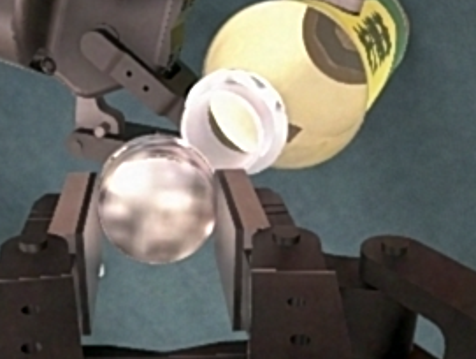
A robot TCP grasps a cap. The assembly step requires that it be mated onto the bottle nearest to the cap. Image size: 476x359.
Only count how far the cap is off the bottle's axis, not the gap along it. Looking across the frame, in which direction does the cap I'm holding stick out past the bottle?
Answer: To the left.

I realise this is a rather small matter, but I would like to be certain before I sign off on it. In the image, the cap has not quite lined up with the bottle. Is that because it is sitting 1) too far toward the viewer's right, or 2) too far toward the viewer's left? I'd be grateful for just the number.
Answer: 2

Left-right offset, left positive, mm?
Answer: 2.7 mm

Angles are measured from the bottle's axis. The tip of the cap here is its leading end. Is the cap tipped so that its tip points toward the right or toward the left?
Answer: Its tip points toward the left.

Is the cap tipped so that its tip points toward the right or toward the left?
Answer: Its tip points toward the left.

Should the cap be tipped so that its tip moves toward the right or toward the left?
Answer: Its tip should move toward the right.

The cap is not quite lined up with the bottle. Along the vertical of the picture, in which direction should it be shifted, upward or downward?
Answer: Upward

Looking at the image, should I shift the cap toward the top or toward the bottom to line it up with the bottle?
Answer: Shift it toward the top of the image.

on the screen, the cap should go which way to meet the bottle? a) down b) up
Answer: b
